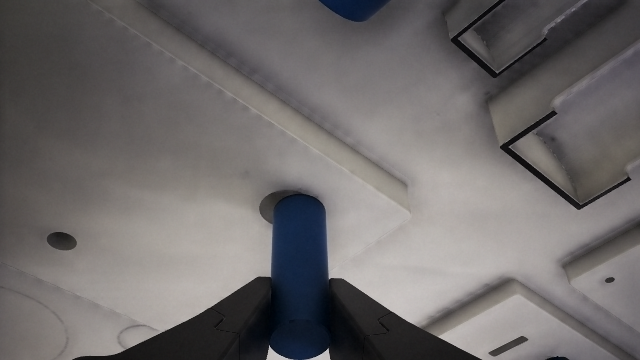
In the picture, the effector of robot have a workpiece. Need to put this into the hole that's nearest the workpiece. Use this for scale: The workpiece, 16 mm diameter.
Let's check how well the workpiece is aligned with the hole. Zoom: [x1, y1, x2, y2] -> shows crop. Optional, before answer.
[150, 110, 400, 360]
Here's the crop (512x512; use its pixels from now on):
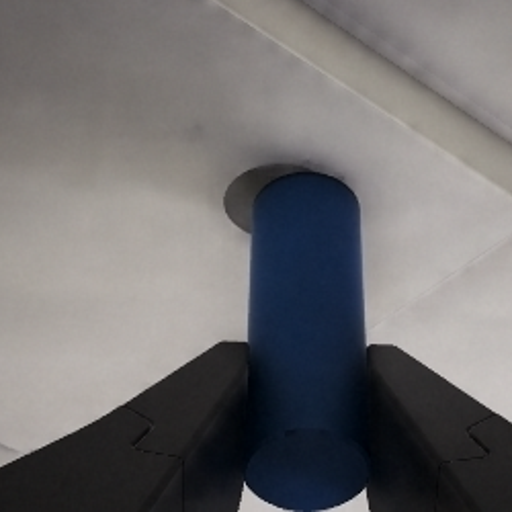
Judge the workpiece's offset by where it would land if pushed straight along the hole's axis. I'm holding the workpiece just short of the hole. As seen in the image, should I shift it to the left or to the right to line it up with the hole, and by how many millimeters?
To the left, 3.7 mm
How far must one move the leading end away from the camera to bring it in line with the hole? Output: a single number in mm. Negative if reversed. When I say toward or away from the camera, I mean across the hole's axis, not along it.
0.3
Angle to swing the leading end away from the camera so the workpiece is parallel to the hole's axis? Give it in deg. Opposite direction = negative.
-7
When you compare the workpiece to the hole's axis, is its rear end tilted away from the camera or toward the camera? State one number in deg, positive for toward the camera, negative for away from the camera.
7
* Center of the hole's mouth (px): (280,203)
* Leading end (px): (306,210)
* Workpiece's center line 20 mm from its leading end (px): (306,307)
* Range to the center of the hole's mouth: 22.6 cm
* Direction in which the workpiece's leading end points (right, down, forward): [-0.02, -0.63, 0.77]
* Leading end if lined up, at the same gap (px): (280,211)
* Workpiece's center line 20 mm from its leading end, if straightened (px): (306,318)
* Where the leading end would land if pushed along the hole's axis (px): (306,202)
